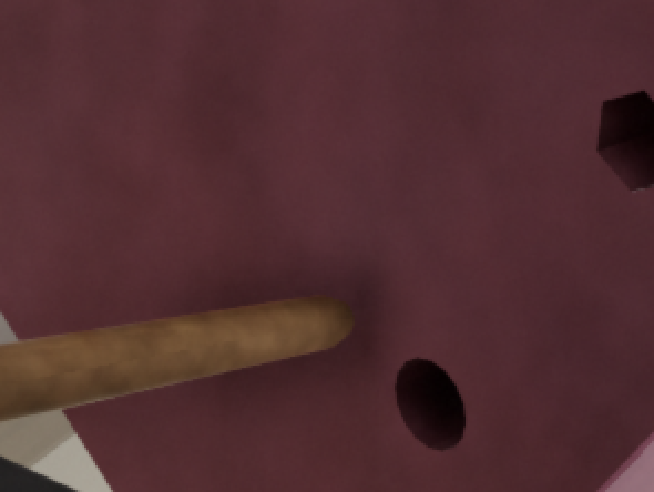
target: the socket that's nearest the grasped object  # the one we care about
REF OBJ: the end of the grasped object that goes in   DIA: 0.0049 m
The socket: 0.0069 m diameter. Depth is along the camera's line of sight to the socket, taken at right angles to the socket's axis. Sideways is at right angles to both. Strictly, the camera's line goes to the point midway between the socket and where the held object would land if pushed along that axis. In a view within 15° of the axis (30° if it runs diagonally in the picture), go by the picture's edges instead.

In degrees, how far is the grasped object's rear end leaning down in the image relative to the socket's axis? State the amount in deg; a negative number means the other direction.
-7.0

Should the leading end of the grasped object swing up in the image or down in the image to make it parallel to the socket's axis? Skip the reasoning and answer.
up

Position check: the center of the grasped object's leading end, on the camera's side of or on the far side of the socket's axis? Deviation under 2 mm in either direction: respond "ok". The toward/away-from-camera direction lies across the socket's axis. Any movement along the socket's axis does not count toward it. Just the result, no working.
far side

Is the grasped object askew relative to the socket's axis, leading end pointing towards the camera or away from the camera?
away

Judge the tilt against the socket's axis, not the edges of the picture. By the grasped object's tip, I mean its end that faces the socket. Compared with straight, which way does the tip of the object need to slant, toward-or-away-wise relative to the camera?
Toward the camera
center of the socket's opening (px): (429, 404)
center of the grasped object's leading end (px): (341, 318)
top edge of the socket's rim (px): (410, 359)
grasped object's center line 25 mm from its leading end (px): (79, 367)
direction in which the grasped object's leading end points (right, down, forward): [0.76, -0.02, 0.65]
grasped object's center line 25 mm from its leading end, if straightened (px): (71, 423)
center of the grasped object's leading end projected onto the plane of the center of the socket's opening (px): (358, 311)
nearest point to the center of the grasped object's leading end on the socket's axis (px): (413, 411)
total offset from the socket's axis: 8.9 mm
